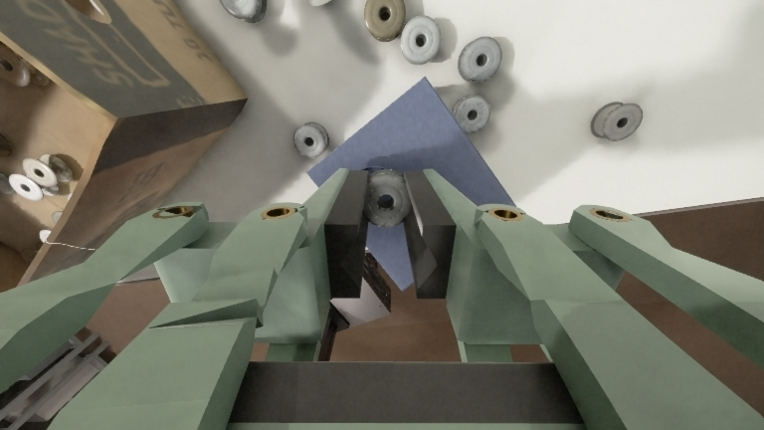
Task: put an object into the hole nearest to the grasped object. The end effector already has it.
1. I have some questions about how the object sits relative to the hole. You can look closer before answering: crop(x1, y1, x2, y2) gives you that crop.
crop(310, 110, 450, 250)
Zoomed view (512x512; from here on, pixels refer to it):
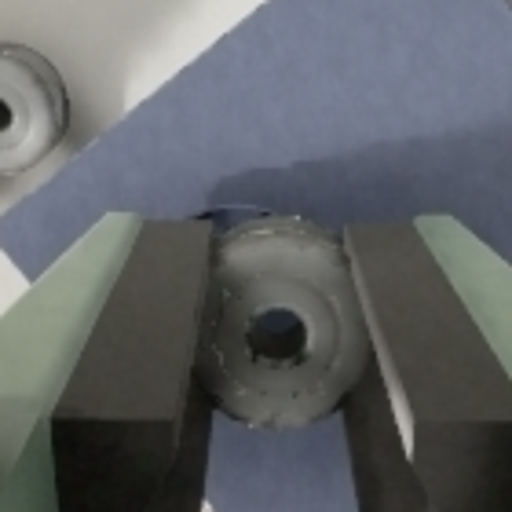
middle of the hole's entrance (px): (236, 307)
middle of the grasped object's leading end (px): (277, 307)
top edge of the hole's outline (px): (235, 204)
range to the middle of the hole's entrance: 11.2 cm
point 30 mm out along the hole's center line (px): (229, 325)
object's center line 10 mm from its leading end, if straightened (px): (280, 312)
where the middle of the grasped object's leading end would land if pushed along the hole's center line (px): (276, 305)

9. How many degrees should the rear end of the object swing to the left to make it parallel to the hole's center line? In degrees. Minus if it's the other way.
-1

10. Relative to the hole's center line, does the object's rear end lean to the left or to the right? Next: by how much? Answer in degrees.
1° left

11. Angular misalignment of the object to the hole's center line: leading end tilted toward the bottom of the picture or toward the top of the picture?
up

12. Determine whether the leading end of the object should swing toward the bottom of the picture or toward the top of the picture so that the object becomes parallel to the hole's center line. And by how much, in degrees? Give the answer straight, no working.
12° down
